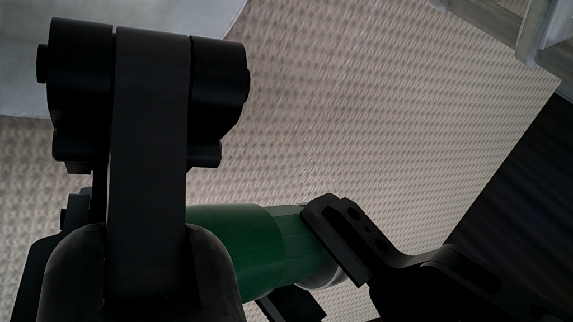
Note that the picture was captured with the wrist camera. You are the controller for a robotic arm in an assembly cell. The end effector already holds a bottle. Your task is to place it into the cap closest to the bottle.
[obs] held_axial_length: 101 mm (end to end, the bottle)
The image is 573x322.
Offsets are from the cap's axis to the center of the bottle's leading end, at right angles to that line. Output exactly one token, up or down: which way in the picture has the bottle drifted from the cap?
up
